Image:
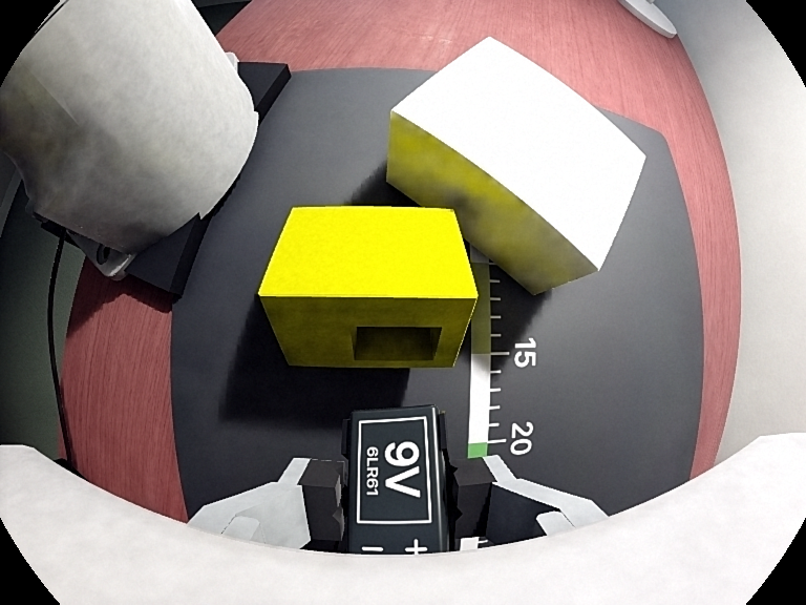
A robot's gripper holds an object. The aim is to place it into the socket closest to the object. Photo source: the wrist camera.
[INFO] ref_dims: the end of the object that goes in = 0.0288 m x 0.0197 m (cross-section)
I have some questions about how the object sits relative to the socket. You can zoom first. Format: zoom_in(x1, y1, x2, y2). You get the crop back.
zoom_in(200, 215, 590, 605)
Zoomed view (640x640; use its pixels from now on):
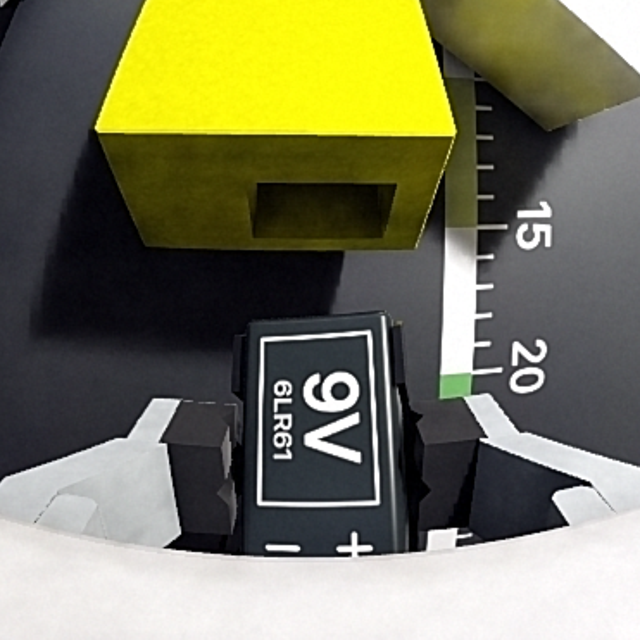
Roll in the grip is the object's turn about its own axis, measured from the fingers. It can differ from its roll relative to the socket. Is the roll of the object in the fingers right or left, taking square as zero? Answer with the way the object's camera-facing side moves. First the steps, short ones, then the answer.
Across its leading end, its midline runs from (253, 329) to (402, 318)
Square in the fingers, that would run from (249, 325) to (401, 323)
So it's rolled about 11° left
=> left
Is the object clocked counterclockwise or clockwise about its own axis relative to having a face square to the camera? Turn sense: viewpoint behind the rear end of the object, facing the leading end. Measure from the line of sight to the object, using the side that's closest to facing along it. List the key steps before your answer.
Across its leading end, its midline runs from (253, 329) to (402, 318)
Square to the camera, that would run from (249, 325) to (401, 323)
So it's rolled about 11° counterclockwise
=> counterclockwise
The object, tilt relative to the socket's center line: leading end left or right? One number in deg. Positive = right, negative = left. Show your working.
Leading end at (325, 325)
30 mm back along its center line: (329, 483)
If it were straight, that would be at (331, 483)
The difference has a component of 2.1 px left
At about 5.94 px/mm, that's 2.1 / 5.94 = 0.4 mm
Its rear end leans asin(0.4 / 30) = 1° that way, so its leading end points right
=> +1
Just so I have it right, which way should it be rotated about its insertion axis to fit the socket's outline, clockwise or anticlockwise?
Clockwise
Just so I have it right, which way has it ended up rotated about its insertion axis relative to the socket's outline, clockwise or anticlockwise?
Anticlockwise
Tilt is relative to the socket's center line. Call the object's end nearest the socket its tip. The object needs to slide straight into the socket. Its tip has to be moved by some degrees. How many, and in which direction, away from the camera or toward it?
3 degrees, away from the camera.
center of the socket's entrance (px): (320, 213)
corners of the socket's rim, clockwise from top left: (245, 182), (397, 183), (383, 238), (252, 238)
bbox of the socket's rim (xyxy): [245, 182, 397, 238]
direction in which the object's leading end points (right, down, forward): [-0.02, -0.78, 0.63]
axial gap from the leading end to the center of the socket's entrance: 26.0 mm
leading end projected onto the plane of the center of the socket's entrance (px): (322, 212)
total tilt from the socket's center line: 3 degrees
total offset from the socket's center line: 0.5 mm
